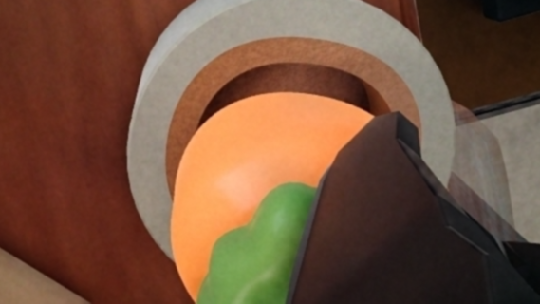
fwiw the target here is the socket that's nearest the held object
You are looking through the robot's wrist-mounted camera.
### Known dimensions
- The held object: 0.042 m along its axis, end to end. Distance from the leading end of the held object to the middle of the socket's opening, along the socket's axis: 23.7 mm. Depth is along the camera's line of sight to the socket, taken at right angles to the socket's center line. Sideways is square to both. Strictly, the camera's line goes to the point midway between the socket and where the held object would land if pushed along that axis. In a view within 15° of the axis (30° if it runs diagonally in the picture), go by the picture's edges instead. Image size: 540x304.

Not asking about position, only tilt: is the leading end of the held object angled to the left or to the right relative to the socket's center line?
Right

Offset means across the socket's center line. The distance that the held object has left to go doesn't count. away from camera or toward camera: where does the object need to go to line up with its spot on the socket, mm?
away from camera, 4.1 mm

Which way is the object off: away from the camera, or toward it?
toward
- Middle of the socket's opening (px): (295, 159)
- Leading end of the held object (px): (292, 198)
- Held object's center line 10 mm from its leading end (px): (297, 226)
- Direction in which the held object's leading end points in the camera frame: [-0.02, -0.32, 0.95]
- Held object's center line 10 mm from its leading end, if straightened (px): (303, 225)
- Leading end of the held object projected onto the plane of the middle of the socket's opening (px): (272, 149)
